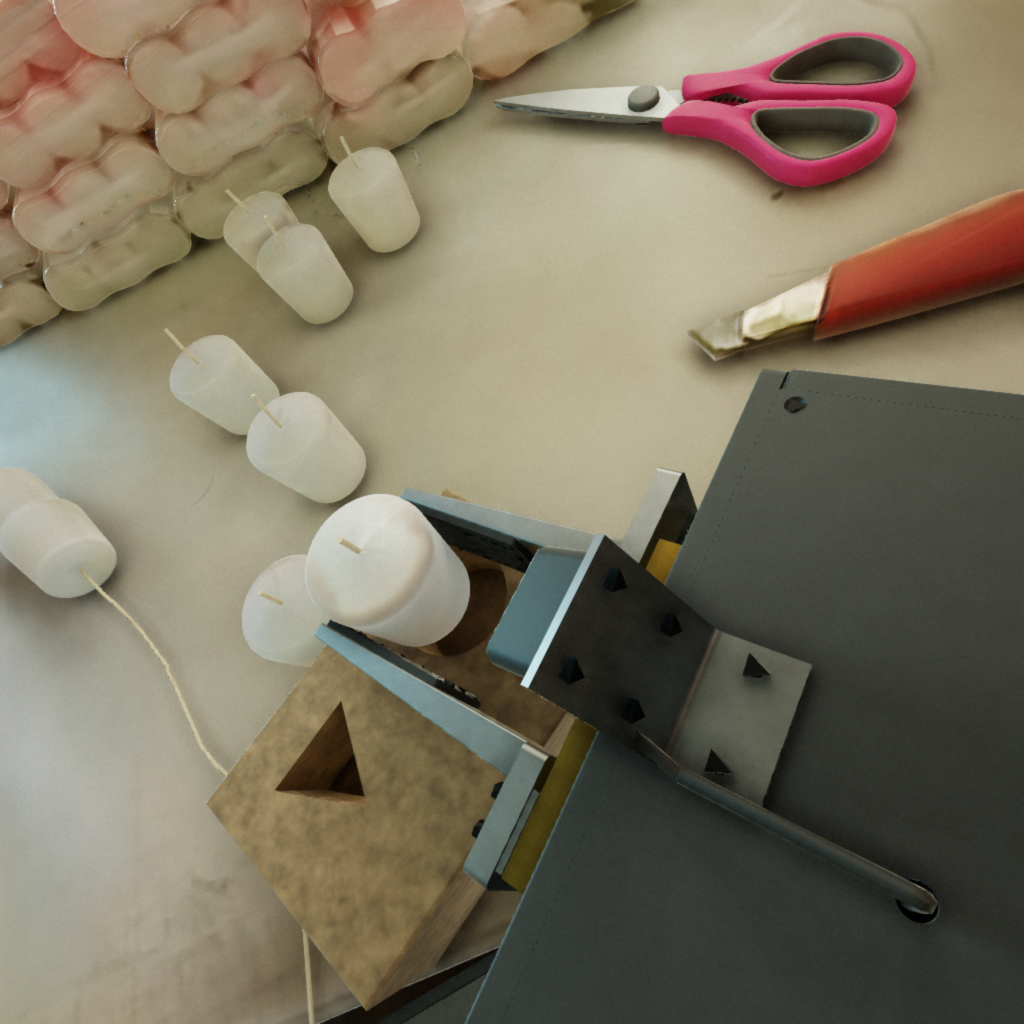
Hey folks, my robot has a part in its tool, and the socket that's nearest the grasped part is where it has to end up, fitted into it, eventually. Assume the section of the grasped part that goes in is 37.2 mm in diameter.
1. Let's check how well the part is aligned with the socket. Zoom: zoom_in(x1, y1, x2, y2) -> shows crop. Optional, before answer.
zoom_in(310, 490, 600, 780)
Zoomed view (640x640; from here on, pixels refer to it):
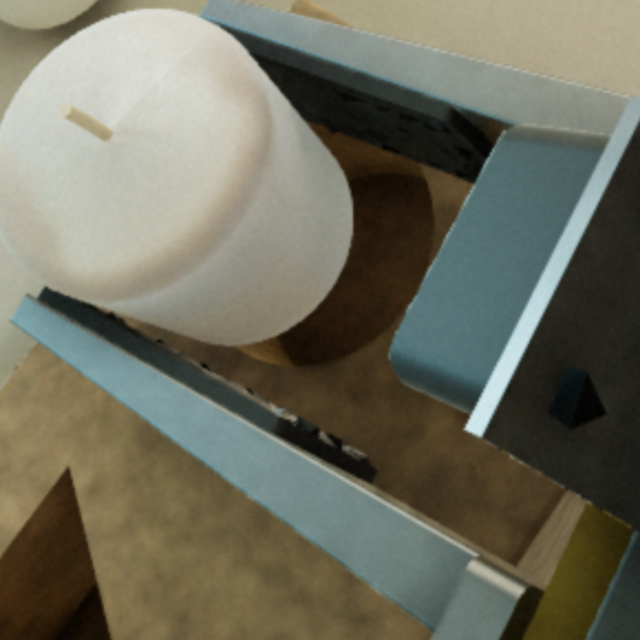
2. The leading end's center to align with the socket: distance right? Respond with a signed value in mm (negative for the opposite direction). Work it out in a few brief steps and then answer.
Leading end at (251, 234), socket at (309, 235)
Gap along the axis ≈ 0.6 mm
Pushed straight in, it lands at (252, 236)
Its miss has a component of 57.4 px left
Scale that way ≈ 6.3 px/mm
Offset = 57.4 / 6.3 = 9.1 mm
Final answer: 9.1
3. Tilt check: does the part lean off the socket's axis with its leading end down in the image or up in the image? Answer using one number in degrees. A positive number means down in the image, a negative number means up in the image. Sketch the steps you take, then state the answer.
Leading end at (251, 234)
50 mm back along its center line: (70, 109)
If it were straight, that would be at (70, 117)
The difference has a component of 8.9 px up in the image
At about 8.12 px/mm, that's 8.9 / 8.12 = 1.1 mm
Its back end leans asin(1.1 / 50) = 1° that way, so its leading end points down in the image
Final answer: 1
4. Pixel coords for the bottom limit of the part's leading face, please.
(243, 347)
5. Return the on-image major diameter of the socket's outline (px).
264 px
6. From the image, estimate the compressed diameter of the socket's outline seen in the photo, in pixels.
230 px
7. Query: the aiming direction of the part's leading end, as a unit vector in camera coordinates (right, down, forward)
[0.29, 0.41, 0.86]
